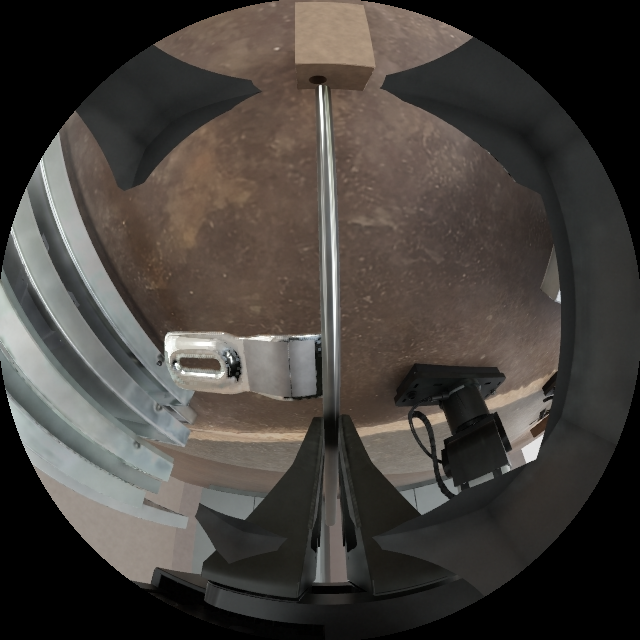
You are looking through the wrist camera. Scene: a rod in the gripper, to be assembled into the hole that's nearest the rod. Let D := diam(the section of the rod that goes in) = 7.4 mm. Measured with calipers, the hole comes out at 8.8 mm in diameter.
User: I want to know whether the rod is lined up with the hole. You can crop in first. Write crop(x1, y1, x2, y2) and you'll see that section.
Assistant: crop(260, 50, 360, 150)
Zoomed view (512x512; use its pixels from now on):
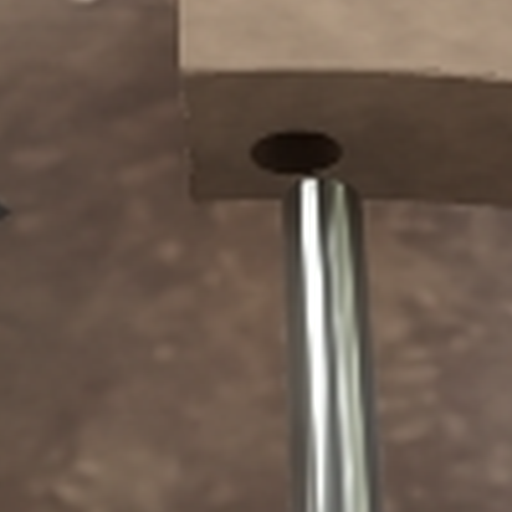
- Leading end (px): (321, 196)
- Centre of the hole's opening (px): (296, 153)
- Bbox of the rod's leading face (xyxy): [280, 170, 361, 220]
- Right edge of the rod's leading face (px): (361, 195)
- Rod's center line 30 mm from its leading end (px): (332, 411)
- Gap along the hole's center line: 7 mm
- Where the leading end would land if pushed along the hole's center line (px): (318, 144)
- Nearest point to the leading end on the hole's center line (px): (298, 204)
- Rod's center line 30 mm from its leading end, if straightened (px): (333, 452)
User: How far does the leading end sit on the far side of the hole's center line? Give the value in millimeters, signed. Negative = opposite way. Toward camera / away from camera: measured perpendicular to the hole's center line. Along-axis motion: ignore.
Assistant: -2
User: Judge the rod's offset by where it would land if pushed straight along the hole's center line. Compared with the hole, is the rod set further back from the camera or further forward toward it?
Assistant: Further forward
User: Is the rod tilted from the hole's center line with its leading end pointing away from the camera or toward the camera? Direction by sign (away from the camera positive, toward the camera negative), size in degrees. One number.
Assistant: 15
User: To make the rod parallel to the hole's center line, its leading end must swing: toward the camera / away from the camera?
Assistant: Toward
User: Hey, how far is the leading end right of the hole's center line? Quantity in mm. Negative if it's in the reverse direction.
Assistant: 2
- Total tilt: 15°
